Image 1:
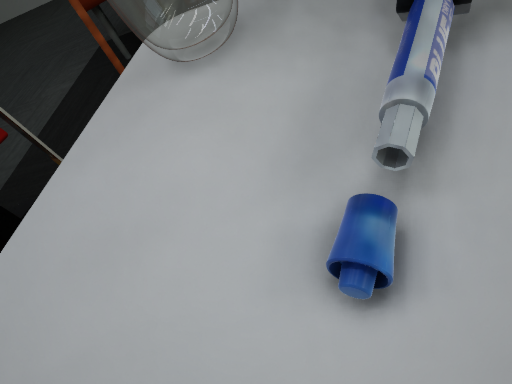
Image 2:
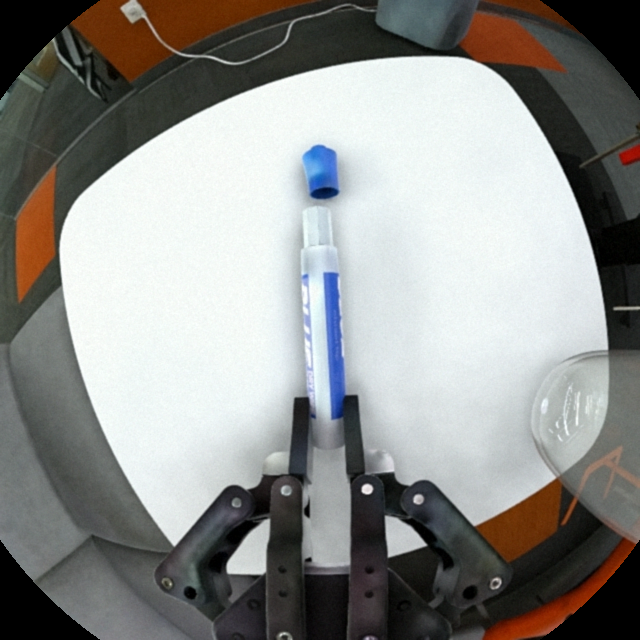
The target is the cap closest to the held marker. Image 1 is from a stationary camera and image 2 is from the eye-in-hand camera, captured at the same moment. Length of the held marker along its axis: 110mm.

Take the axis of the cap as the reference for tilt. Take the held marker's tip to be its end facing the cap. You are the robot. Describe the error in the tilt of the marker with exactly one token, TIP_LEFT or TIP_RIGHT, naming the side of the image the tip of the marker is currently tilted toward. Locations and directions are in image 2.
TIP_RIGHT

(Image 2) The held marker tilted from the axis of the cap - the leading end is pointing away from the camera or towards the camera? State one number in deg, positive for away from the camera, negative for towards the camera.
-0.2

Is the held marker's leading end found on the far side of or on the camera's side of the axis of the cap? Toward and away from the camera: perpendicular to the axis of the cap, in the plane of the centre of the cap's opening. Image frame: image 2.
Camera's side

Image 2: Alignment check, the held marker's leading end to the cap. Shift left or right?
Right

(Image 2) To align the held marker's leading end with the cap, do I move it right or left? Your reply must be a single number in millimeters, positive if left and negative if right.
-4.9
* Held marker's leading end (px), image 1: x=391, y=157
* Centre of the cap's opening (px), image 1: x=371, y=208
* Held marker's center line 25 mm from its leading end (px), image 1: x=406, y=105
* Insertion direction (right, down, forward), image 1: [-0.34, 0.80, -0.50]
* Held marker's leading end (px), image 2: x=316, y=211
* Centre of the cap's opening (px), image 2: x=324, y=193
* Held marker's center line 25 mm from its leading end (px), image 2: x=319, y=262
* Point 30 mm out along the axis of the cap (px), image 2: x=331, y=248
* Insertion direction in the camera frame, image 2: [-0.11, -0.99, -0.02]
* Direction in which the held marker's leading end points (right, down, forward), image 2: [-0.05, -1.00, -0.03]
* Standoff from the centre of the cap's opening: 13.4 mm
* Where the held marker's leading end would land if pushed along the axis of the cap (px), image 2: x=313, y=186
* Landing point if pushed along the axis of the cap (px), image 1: x=385, y=191

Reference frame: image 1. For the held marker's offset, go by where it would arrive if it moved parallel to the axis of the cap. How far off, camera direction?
10.2 mm too close to the camera.

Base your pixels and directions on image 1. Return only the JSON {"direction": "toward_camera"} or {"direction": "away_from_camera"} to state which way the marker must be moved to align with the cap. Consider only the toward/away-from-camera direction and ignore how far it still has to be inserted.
{"direction": "away_from_camera"}
